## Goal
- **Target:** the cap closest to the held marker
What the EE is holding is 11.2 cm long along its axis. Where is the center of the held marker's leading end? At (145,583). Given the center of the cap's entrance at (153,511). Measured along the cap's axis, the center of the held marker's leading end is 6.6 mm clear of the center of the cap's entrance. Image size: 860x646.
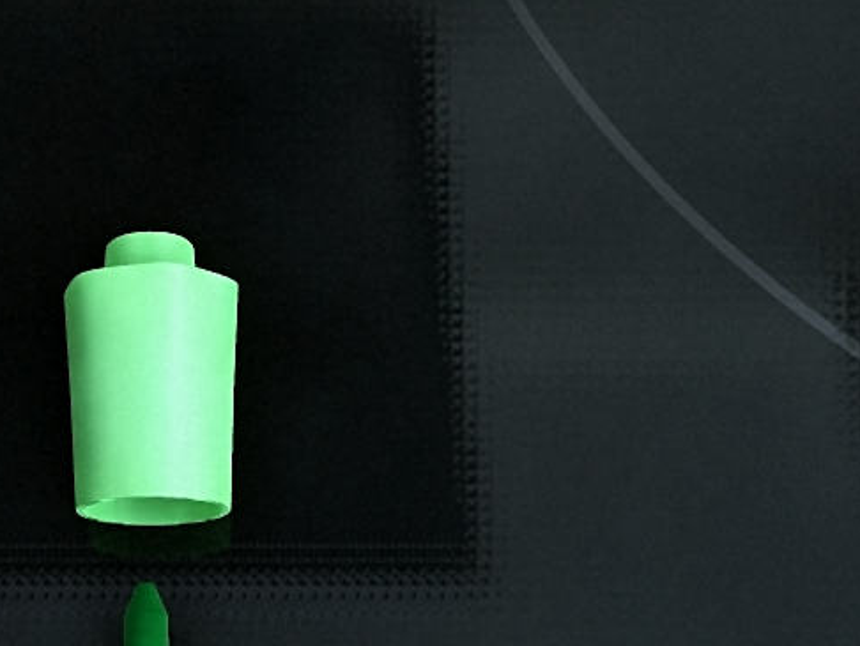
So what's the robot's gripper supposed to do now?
It's lined up and straight, so slide it straight in.
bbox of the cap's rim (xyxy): [83, 497, 222, 524]
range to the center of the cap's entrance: 16.4 cm
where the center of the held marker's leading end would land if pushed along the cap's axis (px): (145,514)
